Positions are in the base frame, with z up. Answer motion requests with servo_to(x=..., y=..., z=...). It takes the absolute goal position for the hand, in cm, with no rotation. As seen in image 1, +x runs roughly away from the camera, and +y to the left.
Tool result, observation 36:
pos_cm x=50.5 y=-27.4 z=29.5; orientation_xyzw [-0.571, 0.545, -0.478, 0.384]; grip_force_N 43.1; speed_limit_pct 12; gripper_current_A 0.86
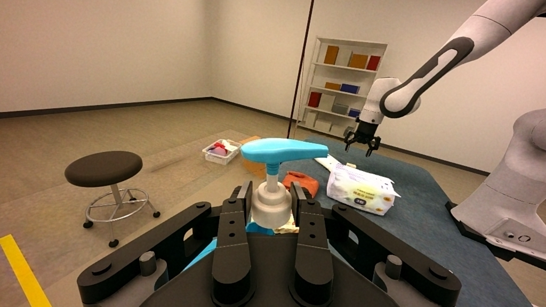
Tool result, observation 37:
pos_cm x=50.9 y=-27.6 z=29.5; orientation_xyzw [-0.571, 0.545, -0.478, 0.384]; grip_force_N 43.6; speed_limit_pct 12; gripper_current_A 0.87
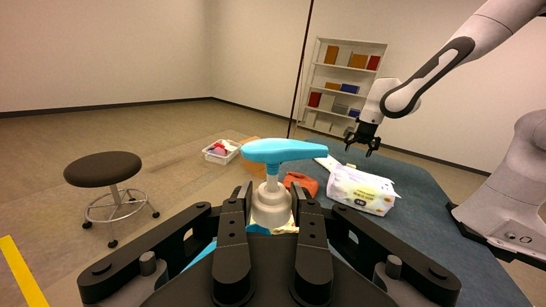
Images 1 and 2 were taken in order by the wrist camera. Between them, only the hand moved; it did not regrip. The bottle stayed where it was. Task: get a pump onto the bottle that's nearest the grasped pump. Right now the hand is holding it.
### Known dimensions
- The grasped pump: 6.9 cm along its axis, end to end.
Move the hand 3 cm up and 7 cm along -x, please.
servo_to(x=43.9, y=-27.6, z=32.5)
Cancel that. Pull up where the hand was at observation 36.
x=50.5 y=-27.4 z=29.5
